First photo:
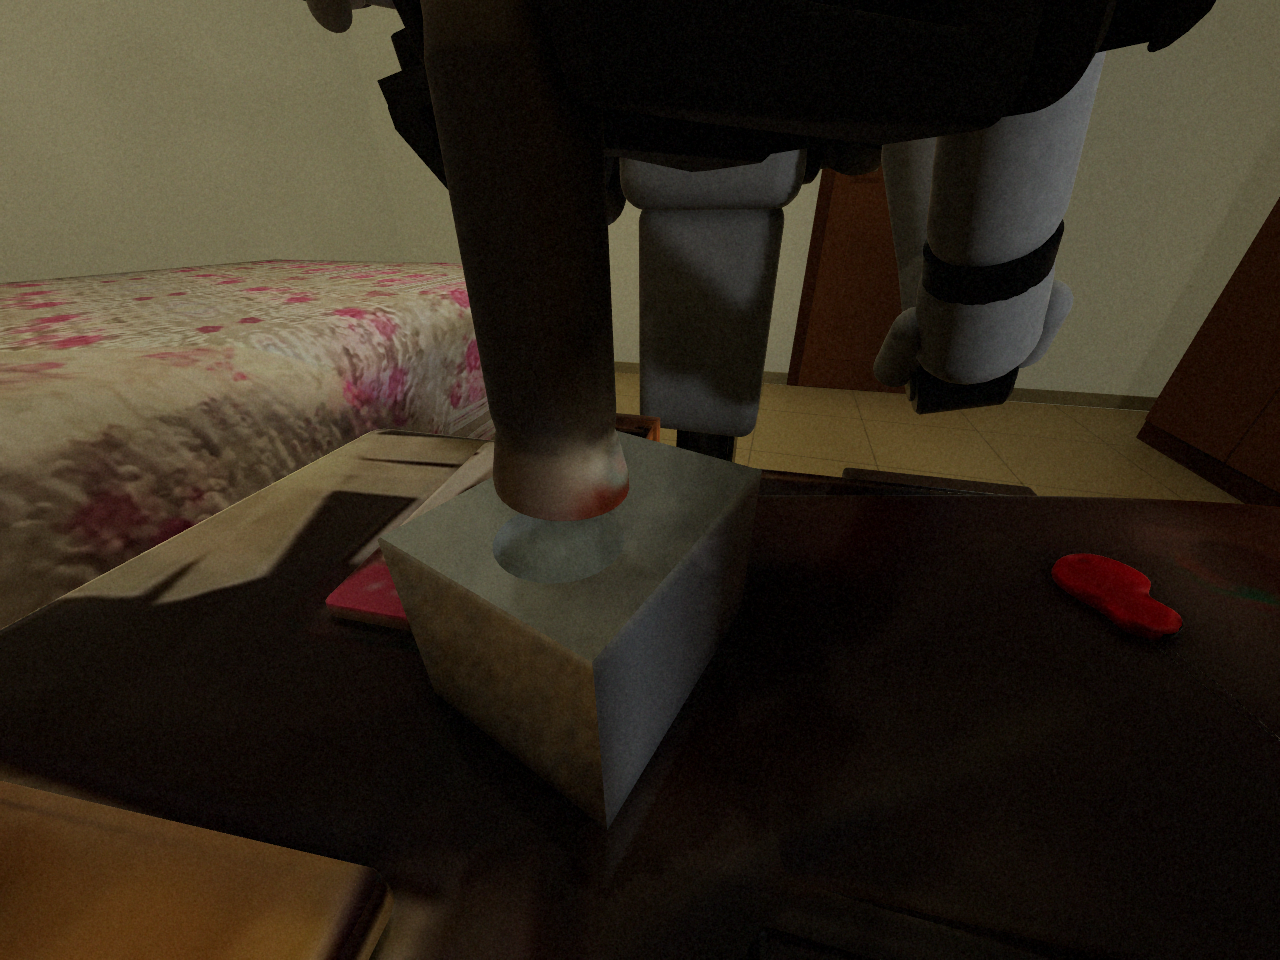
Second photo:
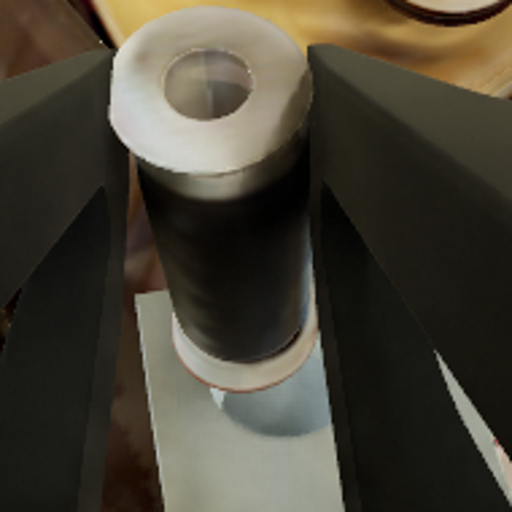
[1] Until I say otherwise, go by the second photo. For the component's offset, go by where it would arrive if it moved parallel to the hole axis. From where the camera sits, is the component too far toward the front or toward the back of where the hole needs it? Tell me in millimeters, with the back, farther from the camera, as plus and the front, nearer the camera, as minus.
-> +2 mm
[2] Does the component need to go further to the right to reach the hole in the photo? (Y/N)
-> Y
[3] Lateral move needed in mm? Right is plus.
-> 5 mm
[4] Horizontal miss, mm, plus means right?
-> -5 mm
